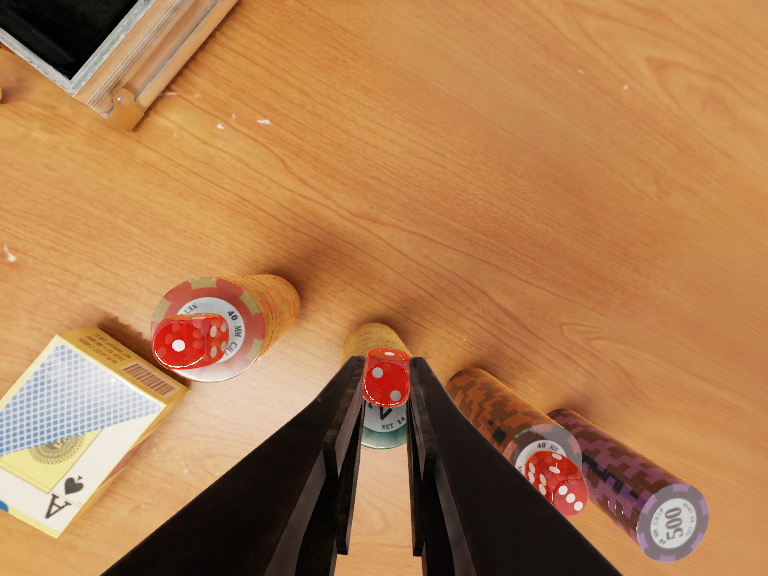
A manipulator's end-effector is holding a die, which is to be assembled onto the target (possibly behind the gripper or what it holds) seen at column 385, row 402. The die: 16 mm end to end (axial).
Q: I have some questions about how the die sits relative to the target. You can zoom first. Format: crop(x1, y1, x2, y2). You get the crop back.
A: crop(210, 230, 490, 510)
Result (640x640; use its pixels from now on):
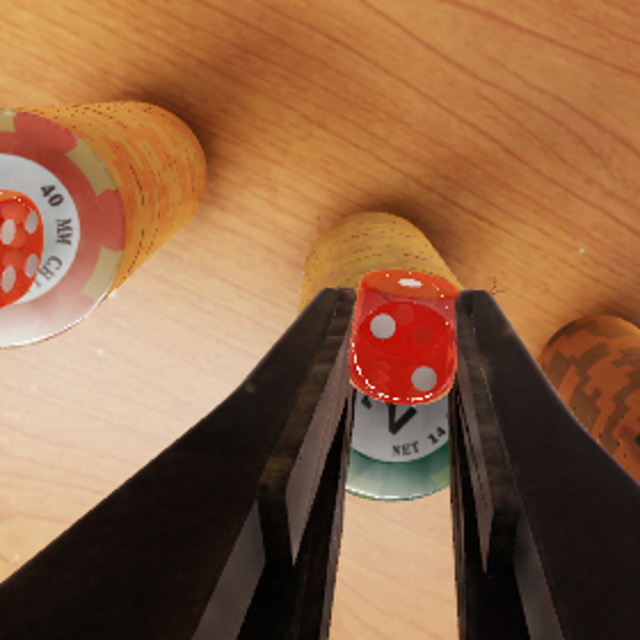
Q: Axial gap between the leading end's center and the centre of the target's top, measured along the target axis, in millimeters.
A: 3 mm
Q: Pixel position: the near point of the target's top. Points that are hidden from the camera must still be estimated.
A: (370, 288)
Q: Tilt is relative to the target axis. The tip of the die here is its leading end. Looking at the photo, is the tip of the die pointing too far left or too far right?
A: It's pointing too far right.
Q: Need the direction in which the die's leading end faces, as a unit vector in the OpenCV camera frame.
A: [0.02, -0.04, 1.00]
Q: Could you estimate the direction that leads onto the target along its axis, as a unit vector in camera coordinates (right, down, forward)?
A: [-0.11, -0.06, 0.99]
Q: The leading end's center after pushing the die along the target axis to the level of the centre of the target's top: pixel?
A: (402, 309)
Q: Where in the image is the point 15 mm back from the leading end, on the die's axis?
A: (403, 350)
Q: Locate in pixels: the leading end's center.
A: (404, 314)
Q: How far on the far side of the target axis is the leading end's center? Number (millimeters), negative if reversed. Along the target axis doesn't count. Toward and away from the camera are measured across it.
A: -15
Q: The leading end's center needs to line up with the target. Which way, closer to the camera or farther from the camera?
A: Farther
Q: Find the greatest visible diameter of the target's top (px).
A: 228 px
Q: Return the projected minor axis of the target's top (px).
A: 213 px
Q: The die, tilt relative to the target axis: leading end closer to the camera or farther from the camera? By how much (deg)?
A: Farther, 3°
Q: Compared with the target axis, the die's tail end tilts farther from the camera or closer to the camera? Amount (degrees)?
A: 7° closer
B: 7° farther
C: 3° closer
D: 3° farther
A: C
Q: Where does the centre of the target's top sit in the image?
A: (400, 393)
